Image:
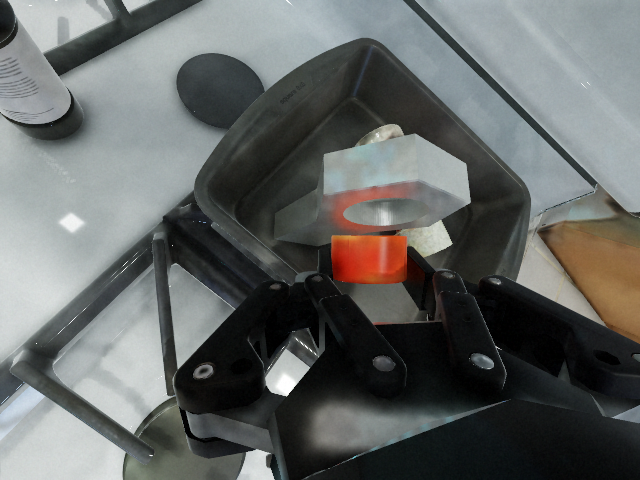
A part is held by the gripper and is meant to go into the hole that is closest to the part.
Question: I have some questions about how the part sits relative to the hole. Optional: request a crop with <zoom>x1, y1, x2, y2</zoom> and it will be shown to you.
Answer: <zoom>300, 140, 480, 320</zoom>
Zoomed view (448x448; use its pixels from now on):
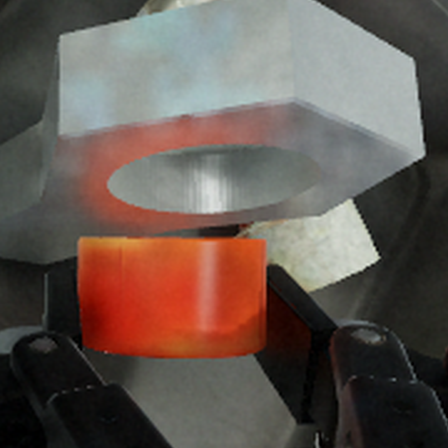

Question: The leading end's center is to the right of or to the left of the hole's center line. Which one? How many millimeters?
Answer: Left, 9.2 mm

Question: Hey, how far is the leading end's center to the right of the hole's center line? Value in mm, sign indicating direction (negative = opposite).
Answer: -9.2

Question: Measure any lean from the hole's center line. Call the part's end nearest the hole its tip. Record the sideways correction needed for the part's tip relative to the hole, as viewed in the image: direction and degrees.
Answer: Left, 2°

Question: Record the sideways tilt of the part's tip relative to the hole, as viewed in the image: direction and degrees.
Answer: Right, 2°

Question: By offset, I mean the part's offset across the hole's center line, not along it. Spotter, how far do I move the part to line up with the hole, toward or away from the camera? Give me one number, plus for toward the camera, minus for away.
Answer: +14.8 mm

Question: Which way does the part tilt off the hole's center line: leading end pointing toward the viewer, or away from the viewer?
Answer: Toward

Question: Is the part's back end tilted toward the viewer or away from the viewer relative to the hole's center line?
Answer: Away

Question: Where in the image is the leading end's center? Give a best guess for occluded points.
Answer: (170, 238)

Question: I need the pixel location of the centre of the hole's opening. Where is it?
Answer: (211, 183)

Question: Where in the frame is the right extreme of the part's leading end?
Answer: (266, 238)

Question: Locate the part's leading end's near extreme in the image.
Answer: (166, 238)

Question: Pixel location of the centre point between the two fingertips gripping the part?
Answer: (159, 299)

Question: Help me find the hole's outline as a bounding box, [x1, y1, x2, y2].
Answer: [108, 144, 321, 212]

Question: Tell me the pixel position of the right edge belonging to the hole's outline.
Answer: (320, 178)

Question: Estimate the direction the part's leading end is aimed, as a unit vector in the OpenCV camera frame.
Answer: [0.01, -1.00, -0.02]

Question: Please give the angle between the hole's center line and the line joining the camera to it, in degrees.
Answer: 71 degrees

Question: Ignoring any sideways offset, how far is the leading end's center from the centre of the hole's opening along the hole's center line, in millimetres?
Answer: 7.9 mm

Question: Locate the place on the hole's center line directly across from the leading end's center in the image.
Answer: (212, 219)

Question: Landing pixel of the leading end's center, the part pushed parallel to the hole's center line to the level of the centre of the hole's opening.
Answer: (169, 205)
